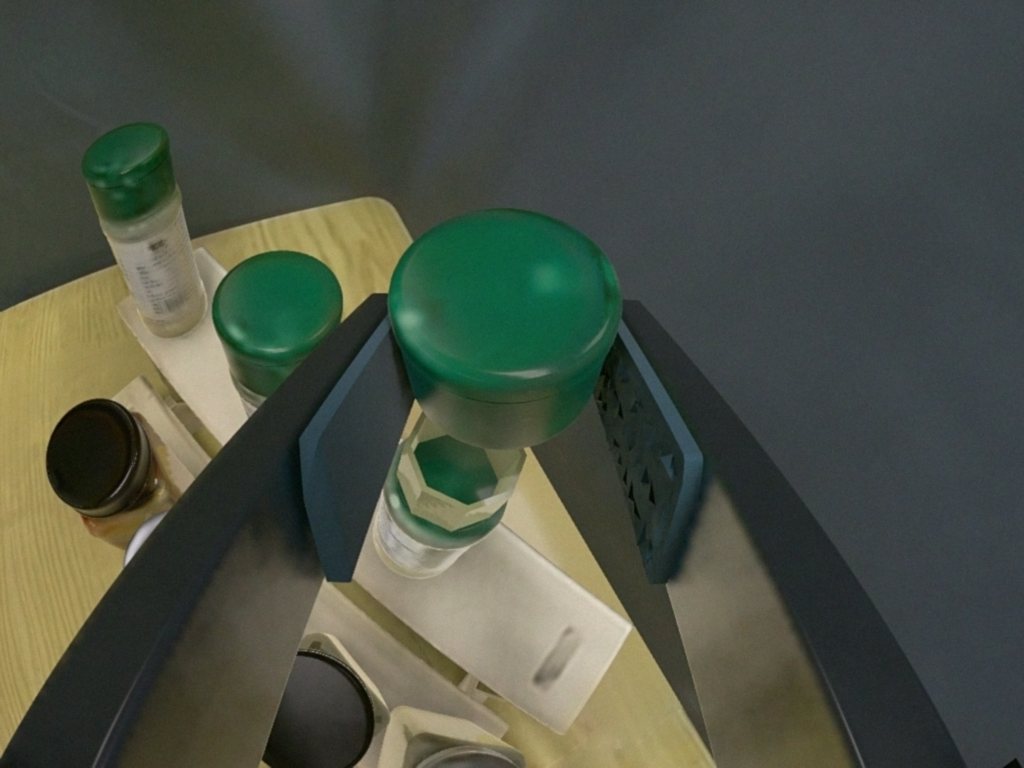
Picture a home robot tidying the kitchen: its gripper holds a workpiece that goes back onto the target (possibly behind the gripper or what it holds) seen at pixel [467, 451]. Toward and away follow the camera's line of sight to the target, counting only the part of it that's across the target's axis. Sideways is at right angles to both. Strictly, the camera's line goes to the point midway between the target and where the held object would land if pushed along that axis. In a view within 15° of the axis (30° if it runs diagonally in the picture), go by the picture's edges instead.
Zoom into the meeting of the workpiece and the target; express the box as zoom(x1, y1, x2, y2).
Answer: zoom(300, 170, 720, 590)
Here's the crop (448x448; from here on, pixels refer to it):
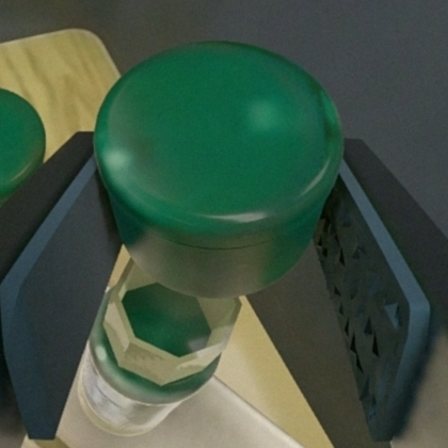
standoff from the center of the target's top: 30 mm
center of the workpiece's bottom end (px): (216, 206)
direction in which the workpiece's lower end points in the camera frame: [-0.03, 0.49, 0.87]
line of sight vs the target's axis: 25°
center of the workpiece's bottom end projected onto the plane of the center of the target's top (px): (178, 277)
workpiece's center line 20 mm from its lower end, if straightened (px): (255, 134)
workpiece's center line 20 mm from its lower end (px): (219, 132)
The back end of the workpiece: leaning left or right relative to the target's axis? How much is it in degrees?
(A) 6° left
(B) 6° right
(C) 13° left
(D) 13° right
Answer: C
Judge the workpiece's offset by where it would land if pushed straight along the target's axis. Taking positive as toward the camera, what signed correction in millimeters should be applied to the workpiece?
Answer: +5 mm
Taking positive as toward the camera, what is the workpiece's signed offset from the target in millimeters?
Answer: -5 mm
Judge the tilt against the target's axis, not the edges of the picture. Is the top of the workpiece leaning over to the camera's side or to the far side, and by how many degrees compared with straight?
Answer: To the camera's side, 7 degrees.
